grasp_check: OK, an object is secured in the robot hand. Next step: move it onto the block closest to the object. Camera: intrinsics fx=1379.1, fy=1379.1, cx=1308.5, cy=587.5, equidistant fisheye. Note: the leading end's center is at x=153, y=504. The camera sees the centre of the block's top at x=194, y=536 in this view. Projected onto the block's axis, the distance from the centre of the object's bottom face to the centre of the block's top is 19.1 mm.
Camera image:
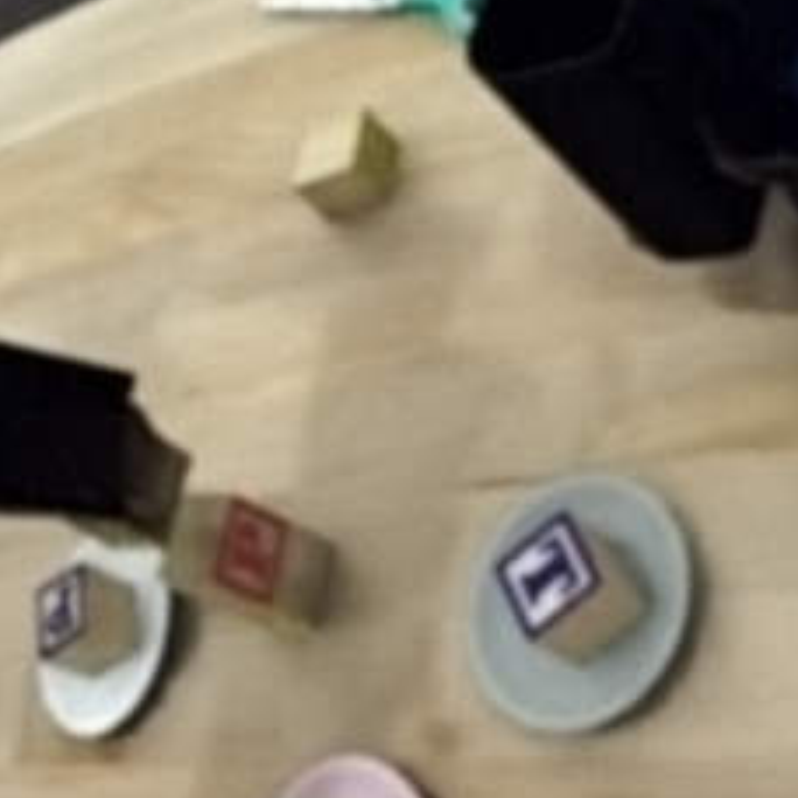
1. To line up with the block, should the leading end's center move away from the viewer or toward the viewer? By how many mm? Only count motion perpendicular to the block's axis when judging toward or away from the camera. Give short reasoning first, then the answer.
Leading end at x=153, y=504, block at x=194, y=536
Gap along the axis ≈ 19.1 mm
Pushed straight on, it lands at x=192, y=524
Its miss has a component of 6.0 px away from the viewer
Scale that way ≈ 1.9 px/mm
Offset = 6.0 / 1.9 = 3.2 mm
So: toward, 3.2 mm
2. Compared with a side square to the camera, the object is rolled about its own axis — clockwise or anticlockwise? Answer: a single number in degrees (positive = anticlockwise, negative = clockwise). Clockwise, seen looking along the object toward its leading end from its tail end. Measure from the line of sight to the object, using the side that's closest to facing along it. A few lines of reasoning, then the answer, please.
Across its leading end, its midline runs from x=139, y=550 to x=167, y=458
Square to the camera, that would run from x=131, y=548 to x=175, y=460
So it's rolled about 18° anticlockwise
So: 18
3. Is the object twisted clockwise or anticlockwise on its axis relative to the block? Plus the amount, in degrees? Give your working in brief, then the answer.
Across its leading end, its midline runs from x=139, y=550 to x=167, y=458
Matched to the block, that would run from x=139, y=550 to x=167, y=458
So it's rolled about 0°
So: 0°
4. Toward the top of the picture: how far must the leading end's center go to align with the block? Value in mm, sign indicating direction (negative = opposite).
-3.0
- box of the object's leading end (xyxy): [113, 457, 194, 551]
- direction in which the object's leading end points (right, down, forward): [0.04, 0.35, 0.94]
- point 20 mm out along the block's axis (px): x=152, y=515
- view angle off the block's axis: 50°
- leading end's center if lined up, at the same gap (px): x=154, y=516
